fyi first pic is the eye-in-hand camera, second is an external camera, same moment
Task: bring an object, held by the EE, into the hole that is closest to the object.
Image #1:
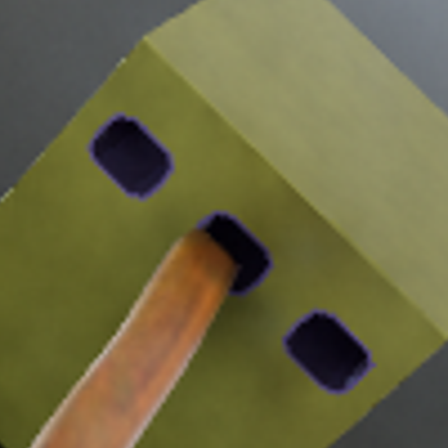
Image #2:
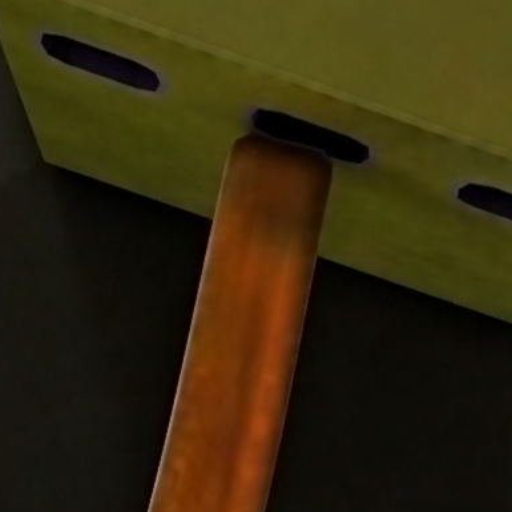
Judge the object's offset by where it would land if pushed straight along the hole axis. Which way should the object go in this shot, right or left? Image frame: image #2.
It should go right.
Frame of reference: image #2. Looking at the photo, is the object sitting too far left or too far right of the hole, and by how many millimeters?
Too far left, 1.9 mm
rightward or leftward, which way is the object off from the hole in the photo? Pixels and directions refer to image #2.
leftward
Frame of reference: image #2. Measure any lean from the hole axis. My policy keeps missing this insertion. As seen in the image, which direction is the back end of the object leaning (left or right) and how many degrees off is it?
Right, 6 degrees
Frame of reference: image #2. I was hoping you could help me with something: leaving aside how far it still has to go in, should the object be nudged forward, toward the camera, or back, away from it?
forward
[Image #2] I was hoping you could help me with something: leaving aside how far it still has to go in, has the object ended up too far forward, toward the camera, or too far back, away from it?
back
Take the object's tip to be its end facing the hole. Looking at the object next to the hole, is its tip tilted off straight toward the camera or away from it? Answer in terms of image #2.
Its tip is tilted off away from the camera.
